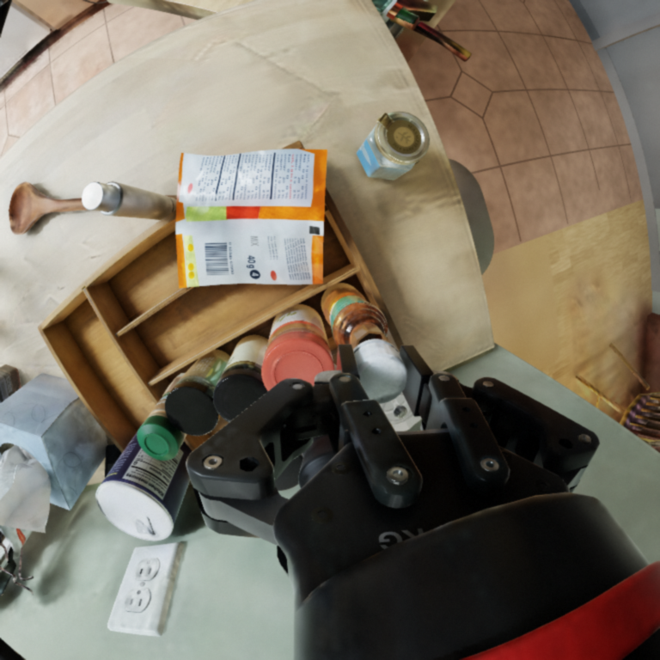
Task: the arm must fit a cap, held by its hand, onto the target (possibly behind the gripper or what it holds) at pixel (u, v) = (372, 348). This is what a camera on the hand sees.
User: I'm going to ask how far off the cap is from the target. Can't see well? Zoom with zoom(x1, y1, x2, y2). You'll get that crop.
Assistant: zoom(320, 290, 420, 390)
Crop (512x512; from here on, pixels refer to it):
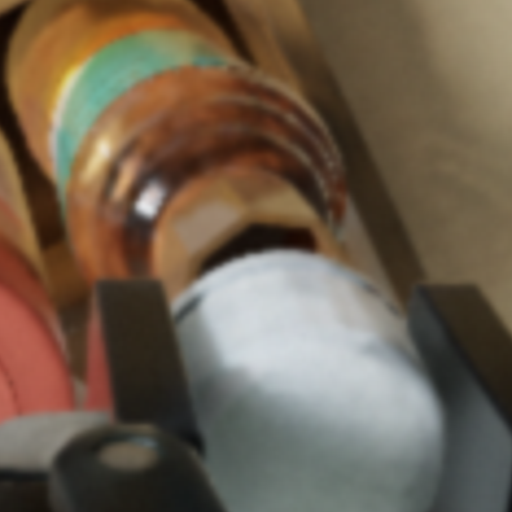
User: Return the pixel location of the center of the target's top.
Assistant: (270, 298)
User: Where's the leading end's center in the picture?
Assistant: (277, 381)
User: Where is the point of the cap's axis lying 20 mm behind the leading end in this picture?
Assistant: (311, 461)
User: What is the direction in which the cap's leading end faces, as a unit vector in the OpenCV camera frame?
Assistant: [-0.04, -0.28, 0.96]
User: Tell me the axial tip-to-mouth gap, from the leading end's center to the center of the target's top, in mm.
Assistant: 35.4 mm
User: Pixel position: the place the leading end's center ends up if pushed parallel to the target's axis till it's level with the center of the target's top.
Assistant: (213, 276)
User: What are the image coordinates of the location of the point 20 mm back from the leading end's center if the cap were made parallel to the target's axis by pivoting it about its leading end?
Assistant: (325, 460)
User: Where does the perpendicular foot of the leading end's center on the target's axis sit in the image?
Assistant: (343, 406)
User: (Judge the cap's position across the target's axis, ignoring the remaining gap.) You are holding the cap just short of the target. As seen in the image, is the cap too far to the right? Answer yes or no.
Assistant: No
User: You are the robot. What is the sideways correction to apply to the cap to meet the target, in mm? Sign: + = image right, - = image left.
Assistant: +7.6 mm
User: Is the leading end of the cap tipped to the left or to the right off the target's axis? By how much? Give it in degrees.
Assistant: Right, 3.7°
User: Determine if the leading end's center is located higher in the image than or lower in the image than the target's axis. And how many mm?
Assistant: Higher, 3.3 mm
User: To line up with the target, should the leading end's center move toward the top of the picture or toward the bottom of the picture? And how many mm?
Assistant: Down, 3.3 mm
